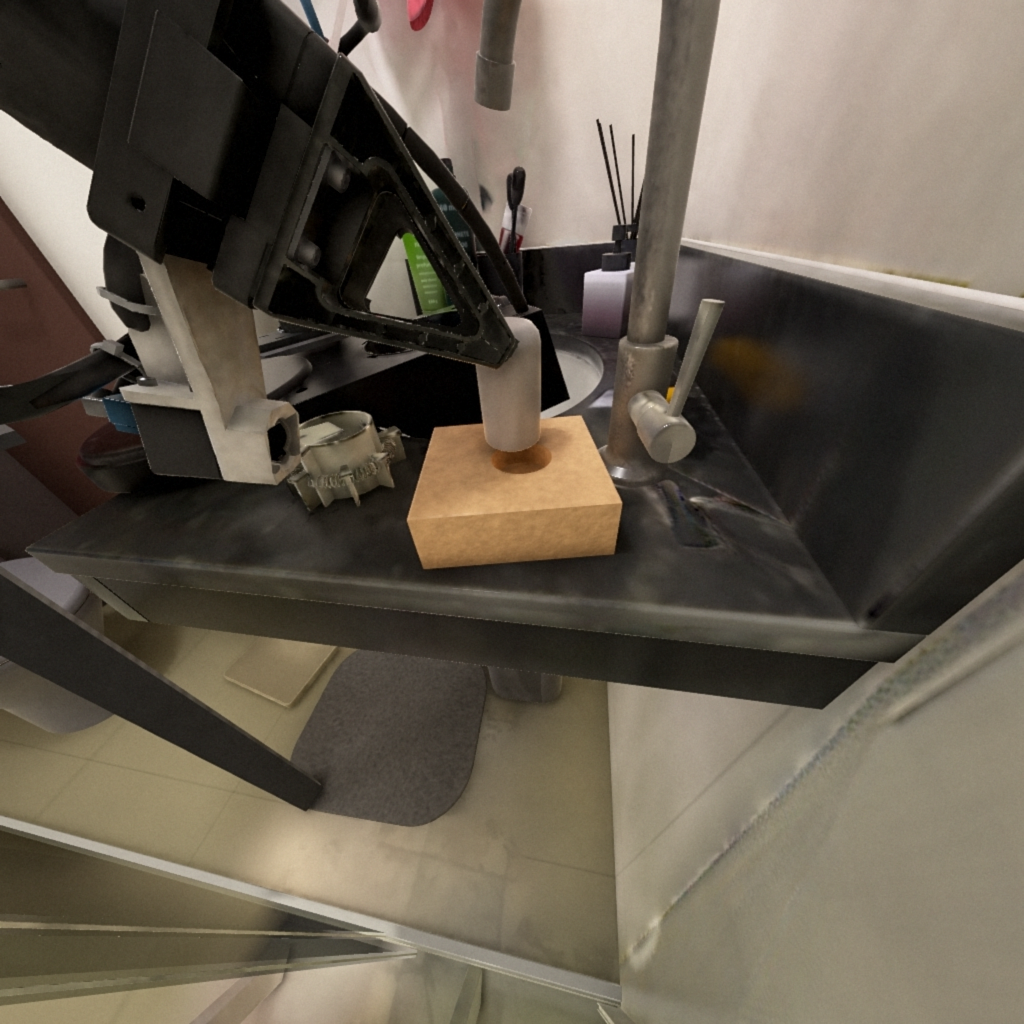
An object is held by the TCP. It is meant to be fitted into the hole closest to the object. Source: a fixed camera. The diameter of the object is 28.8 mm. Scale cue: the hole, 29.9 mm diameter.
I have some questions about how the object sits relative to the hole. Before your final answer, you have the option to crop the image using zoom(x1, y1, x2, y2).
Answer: zoom(340, 320, 550, 530)
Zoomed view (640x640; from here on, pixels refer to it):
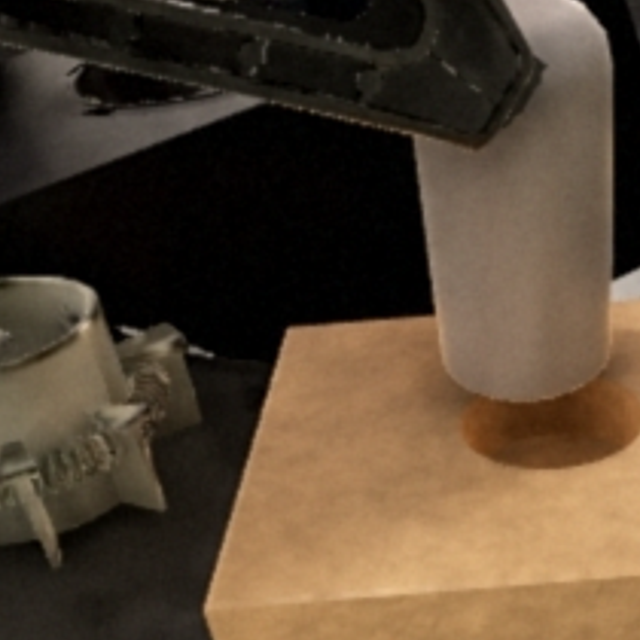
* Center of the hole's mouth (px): [552, 418]
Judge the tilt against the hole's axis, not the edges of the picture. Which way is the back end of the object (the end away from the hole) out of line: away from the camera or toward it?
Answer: Toward it
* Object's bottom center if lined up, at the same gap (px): [551, 403]
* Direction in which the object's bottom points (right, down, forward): [0.06, 0.70, 0.71]
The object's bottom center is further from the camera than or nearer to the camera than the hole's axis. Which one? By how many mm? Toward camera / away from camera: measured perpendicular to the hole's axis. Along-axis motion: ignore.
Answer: Further, 17 mm
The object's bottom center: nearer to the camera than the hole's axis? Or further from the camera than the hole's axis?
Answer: Further
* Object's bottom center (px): [526, 356]
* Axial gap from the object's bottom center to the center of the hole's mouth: 3 mm
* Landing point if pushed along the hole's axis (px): [527, 370]
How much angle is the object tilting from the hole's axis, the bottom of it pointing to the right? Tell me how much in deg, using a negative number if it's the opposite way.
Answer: -1
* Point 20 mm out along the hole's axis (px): [545, 301]
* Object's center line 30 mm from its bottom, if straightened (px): [513, 178]
